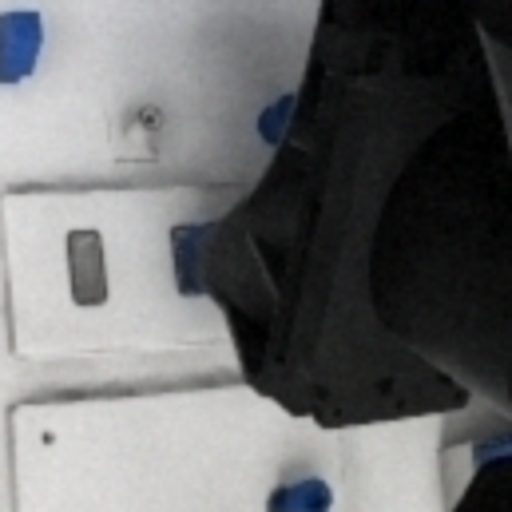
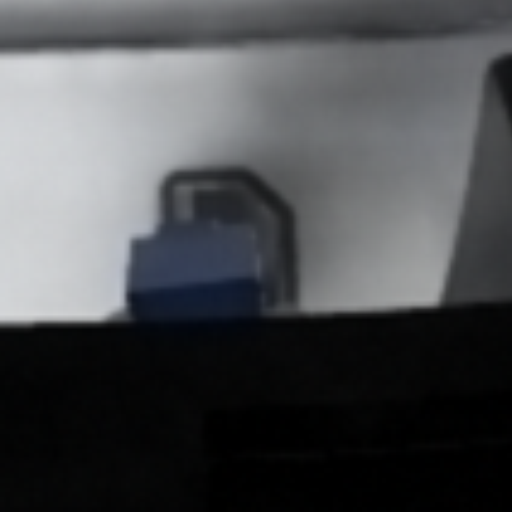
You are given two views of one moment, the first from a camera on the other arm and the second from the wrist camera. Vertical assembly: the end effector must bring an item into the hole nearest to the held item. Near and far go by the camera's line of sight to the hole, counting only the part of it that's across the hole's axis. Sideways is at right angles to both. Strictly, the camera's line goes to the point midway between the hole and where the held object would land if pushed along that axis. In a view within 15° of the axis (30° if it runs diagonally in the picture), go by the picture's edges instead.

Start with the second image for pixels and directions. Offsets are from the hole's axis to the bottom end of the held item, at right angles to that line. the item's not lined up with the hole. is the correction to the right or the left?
to the right

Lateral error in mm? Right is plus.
-2.1 mm

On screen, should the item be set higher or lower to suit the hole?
higher

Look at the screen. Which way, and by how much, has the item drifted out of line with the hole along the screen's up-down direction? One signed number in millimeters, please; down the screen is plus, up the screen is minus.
+1.5 mm

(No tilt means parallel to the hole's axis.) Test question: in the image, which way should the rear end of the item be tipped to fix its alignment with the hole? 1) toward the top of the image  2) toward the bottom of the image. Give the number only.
1

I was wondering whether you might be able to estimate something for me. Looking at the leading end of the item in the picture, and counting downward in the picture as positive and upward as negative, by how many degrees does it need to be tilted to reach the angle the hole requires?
+10°

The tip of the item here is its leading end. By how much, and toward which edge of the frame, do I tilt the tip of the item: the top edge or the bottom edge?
10° toward the bottom edge
